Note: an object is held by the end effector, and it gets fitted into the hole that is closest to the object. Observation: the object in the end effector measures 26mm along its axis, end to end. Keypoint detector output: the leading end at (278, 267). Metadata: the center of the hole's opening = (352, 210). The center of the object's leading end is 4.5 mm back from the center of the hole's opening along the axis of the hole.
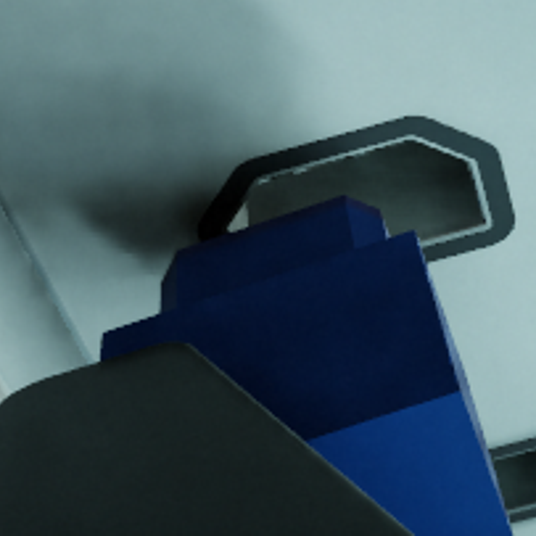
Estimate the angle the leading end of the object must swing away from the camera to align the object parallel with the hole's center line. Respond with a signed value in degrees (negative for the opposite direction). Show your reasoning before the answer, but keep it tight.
Leading end at (278, 267)
10 mm back along its center line: (287, 352)
If it were straight, that would be at (290, 373)
The difference has a component of 19.8 px closer to the camera
At about 10.41 px/mm, that's 19.8 / 10.41 = 1.9 mm
Its back end leans asin(1.9 / 10) = 11° that way, so its leading end points farther from the camera
Final answer: -11

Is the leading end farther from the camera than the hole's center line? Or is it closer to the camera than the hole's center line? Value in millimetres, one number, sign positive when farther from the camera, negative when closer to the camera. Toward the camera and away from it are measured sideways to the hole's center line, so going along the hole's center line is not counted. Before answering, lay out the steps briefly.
Leading end at (278, 267), hole at (352, 210)
Gap along the axis ≈ 4.5 mm
Pushed straight in, it lands at (273, 224)
Its miss has a component of 2.1 px farther from the camera
Scale that way ≈ 9.93 px/mm
Offset = 2.1 / 9.93 = 0.2 mm
Final answer: 0.2

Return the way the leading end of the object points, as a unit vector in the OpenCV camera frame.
[-0.09, -0.40, 0.91]

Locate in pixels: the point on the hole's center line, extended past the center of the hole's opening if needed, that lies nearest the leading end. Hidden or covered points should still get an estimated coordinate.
(359, 252)

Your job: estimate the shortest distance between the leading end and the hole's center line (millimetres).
6.0
